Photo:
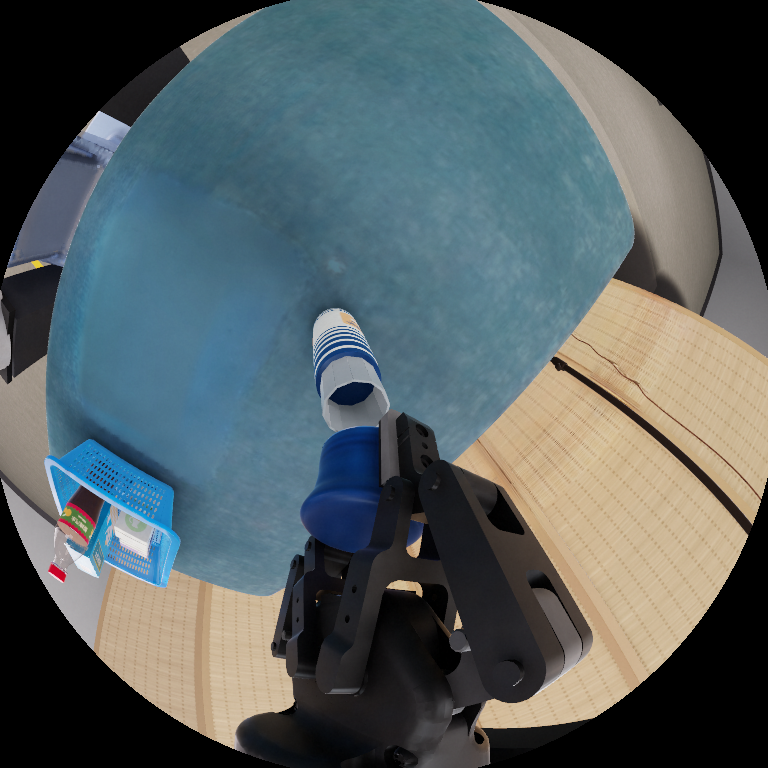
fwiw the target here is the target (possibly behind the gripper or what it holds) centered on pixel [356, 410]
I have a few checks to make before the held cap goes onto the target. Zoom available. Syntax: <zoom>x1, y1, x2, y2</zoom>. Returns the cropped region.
<zoom>240, 300, 460, 520</zoom>
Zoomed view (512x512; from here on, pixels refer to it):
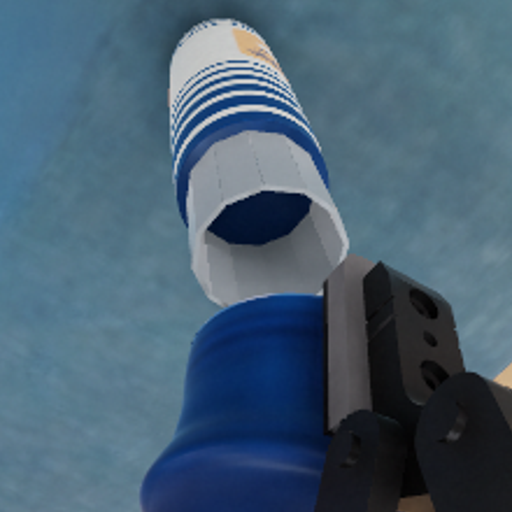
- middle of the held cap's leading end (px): (300, 379)
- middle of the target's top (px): (271, 256)
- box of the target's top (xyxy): [193, 186, 347, 317]
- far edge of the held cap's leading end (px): (320, 445)
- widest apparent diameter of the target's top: 156 px
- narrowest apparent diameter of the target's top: 129 px
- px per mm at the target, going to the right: 3.9
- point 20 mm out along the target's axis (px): (284, 303)
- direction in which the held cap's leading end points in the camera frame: [0.04, -0.52, 0.86]
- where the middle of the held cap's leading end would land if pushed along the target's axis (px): (269, 269)
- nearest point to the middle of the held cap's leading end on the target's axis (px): (302, 364)
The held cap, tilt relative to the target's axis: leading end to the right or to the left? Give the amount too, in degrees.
right, 16°
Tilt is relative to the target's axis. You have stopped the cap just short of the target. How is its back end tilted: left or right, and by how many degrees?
Left, 16°
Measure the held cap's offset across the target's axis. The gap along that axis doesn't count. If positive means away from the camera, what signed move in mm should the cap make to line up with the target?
-3.9 mm
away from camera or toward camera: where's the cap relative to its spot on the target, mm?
away from camera, 3.9 mm
